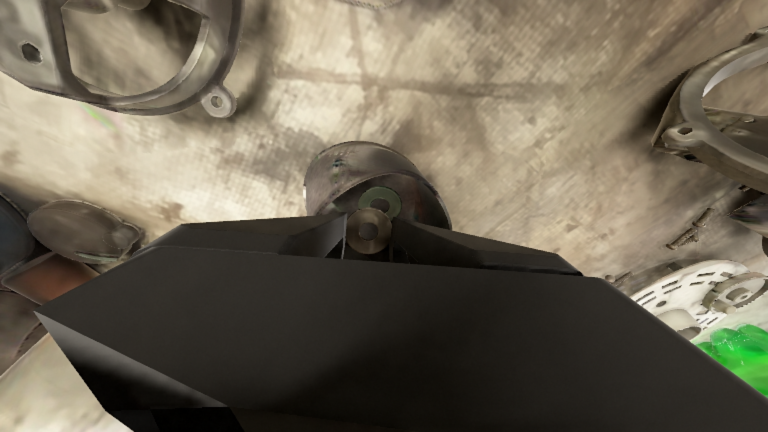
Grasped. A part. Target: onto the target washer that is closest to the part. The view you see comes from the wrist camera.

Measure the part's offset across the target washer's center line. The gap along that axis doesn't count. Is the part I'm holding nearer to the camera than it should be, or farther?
It's nearer than it should be.
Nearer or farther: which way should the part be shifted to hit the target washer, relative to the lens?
Farther
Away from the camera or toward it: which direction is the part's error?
Toward the camera.
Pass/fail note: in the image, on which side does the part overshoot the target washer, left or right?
Left
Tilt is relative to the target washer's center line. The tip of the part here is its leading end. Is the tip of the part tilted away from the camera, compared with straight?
Yes
